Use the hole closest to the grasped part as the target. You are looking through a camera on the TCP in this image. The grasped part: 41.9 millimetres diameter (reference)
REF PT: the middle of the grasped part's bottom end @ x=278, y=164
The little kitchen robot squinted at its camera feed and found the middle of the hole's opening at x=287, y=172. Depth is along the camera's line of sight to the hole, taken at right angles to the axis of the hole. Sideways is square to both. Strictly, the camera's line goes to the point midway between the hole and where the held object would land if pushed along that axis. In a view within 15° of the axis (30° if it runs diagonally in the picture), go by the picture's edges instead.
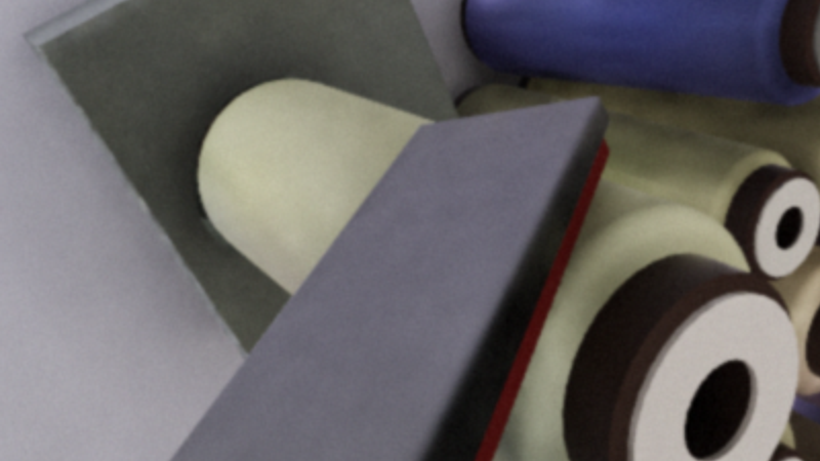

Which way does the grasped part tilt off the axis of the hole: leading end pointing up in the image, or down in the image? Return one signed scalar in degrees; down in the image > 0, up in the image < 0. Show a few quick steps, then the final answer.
Leading end at x=278, y=164
50 mm back along its center line: x=376, y=217
If it were straight, that would be at x=378, y=221
The difference has a component of 2.8 px up in the image
At about 5.58 px/mm, that's 2.8 / 5.58 = 0.5 mm
Its tail end leans asin(0.5 / 50) = 1° that way, so its leading end points down in the image
=> 1
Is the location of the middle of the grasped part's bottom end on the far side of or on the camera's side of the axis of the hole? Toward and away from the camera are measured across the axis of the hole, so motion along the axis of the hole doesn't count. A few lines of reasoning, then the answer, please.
Leading end at x=278, y=164, hole at x=287, y=172
Gap along the axis ≈ 5.4 mm
Pushed straight in, it lands at x=270, y=159
Its miss has a component of 21.3 px towards the camera
Scale that way ≈ 3.71 px/mm
Offset = 21.3 / 3.71 = 5.7 mm
=> camera's side
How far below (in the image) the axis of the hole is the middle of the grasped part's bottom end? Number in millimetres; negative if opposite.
-0.5
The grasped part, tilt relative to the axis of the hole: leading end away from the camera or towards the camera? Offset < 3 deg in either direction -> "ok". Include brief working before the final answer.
Leading end at x=278, y=164
50 mm back along its center line: x=376, y=217
If it were straight, that would be at x=378, y=221
The difference has a component of 3.6 px towards the camera
At about 4.66 px/mm, that's 3.6 / 4.66 = 0.8 mm
Its tail end leans asin(0.8 / 50) = 1° that way, so its leading end points away from the camera
=> ok
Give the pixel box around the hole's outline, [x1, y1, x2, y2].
[192, 77, 371, 263]
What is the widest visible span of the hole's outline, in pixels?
191
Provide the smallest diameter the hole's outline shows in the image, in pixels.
173
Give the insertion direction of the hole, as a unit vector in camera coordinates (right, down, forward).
[-0.48, -0.20, 0.85]
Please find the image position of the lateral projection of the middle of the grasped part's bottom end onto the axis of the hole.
x=296, y=176
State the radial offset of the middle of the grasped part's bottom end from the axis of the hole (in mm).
5.8
